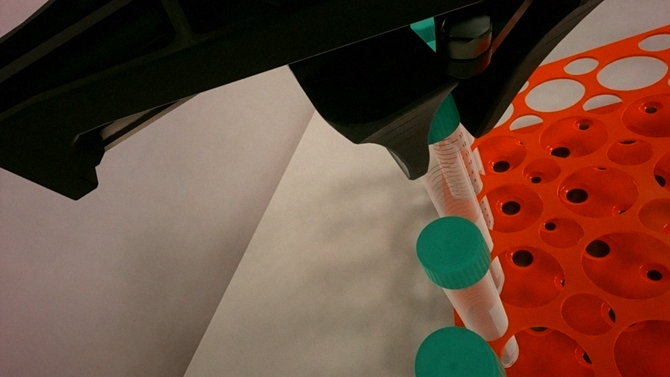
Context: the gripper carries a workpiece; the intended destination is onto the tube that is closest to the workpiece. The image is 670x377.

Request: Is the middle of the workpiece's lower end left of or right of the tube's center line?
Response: right
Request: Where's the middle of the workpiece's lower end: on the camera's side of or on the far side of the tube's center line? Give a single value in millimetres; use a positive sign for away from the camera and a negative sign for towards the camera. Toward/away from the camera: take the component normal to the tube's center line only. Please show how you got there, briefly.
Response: Leading end at [429, 126], tube at [436, 158]
Gap along the axis ≈ 11.6 mm
Pushed straight on, it lands at [438, 149]
Its miss has a component of 7.8 px away from the camera
Scale that way ≈ 1.82 px/mm
Offset = 7.8 / 1.82 = 4.3 mm
=> 4.3
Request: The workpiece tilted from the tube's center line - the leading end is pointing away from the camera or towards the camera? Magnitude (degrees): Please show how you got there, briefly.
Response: Leading end at [429, 126]
10 mm back along its center line: [421, 104]
If it were straight, that would be at [421, 105]
The difference has a component of 1.4 px away from the camera
At about 1.7 px/mm, that's 1.4 / 1.7 = 0.8 mm
Its top leans asin(0.8 / 10) = 5° that way, so its leading end points towards the camera
=> 5 degrees towards
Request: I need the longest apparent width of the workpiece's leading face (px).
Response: 62
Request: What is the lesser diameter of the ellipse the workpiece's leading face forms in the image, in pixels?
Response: 33
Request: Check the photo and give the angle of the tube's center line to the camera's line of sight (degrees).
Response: 47
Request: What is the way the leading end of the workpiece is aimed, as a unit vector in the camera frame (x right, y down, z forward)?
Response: [0.42, 0.69, 0.59]
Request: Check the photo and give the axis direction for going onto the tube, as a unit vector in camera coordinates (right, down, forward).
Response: [0.46, 0.62, 0.64]
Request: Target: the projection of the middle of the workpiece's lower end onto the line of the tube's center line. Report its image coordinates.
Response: [427, 136]
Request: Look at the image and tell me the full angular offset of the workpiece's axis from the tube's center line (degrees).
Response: 5
